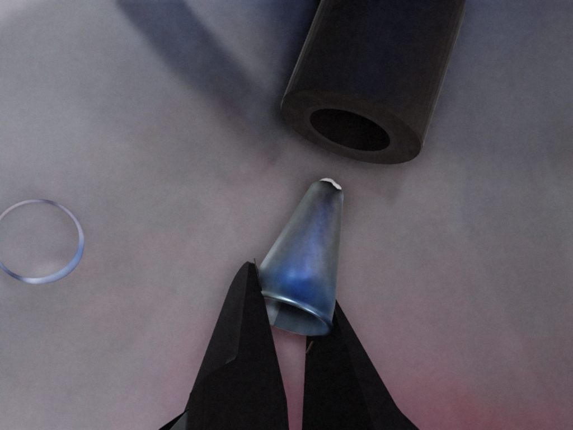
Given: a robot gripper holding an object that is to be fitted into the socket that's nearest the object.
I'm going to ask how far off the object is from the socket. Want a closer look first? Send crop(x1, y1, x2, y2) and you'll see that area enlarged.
crop(100, 40, 410, 350)
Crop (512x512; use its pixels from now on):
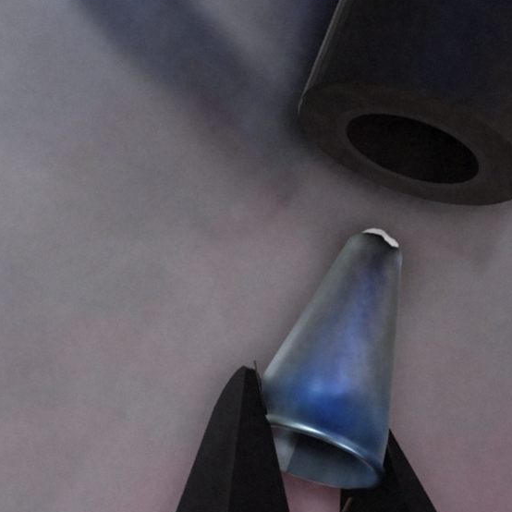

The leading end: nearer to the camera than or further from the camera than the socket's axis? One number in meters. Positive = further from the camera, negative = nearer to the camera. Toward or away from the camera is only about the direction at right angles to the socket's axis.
0.0058

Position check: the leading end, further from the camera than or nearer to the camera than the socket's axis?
Further

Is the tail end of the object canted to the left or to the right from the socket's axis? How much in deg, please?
1° right

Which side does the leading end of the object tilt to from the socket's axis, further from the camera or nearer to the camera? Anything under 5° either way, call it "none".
Further

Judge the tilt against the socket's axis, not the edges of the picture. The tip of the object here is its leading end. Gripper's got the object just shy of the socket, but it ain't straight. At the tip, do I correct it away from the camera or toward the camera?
Toward

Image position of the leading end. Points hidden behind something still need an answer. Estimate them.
(380,236)

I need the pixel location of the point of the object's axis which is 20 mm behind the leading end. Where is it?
(333,374)

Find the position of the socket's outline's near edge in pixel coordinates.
(421,121)

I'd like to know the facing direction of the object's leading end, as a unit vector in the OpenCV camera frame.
[0.31, -0.84, 0.44]

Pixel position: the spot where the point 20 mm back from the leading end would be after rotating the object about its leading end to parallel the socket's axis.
(328,382)

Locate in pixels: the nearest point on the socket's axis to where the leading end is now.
(386,222)

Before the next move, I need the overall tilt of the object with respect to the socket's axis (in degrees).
13
